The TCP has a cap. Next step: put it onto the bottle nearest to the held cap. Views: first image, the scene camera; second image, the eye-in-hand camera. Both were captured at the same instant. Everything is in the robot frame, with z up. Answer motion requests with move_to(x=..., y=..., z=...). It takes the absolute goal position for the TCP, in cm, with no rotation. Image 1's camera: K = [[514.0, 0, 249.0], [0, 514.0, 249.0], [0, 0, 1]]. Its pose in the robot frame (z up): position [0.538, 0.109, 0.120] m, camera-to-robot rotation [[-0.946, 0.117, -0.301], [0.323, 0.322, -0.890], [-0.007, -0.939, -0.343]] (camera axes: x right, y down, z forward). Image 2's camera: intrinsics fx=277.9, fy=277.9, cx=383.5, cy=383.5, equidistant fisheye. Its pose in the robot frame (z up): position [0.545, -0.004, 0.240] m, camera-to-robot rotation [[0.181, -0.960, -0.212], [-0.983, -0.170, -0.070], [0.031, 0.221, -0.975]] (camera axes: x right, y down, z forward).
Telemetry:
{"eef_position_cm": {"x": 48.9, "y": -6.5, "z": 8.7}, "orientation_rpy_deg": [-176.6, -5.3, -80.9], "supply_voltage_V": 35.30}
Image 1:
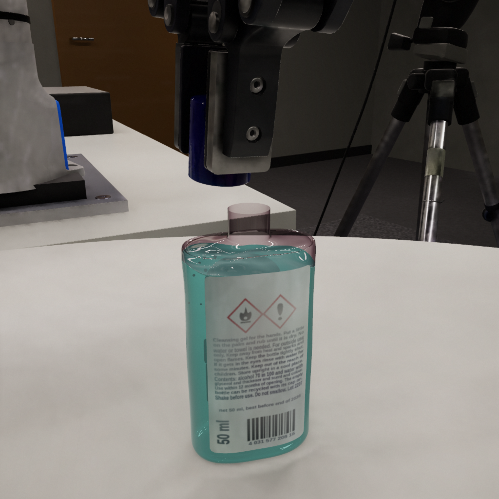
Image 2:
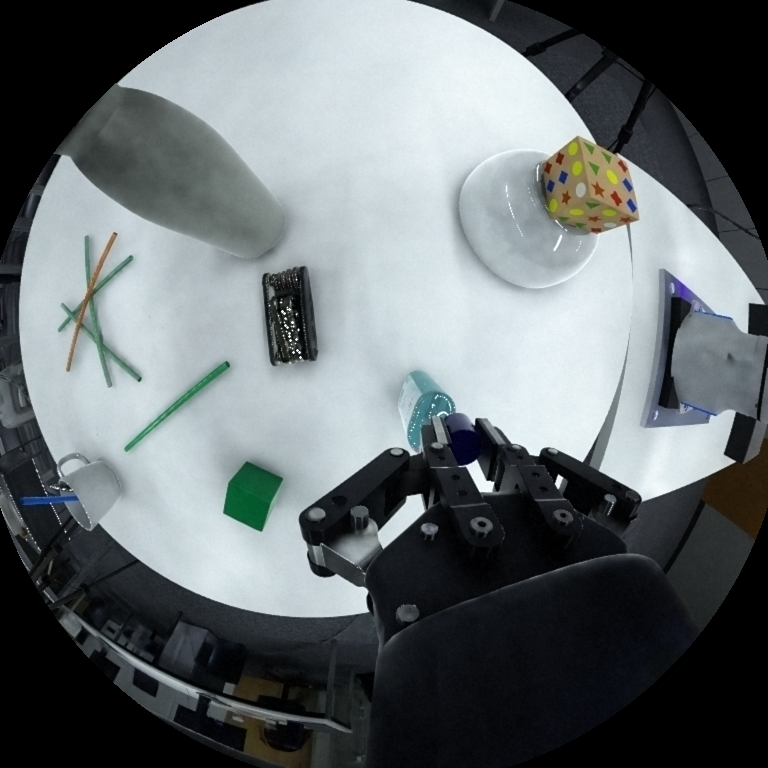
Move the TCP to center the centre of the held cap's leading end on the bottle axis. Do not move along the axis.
move_to(x=48.1, y=-5.5, z=8.7)
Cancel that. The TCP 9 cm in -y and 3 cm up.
move_to(x=48.9, y=-15.5, z=11.7)
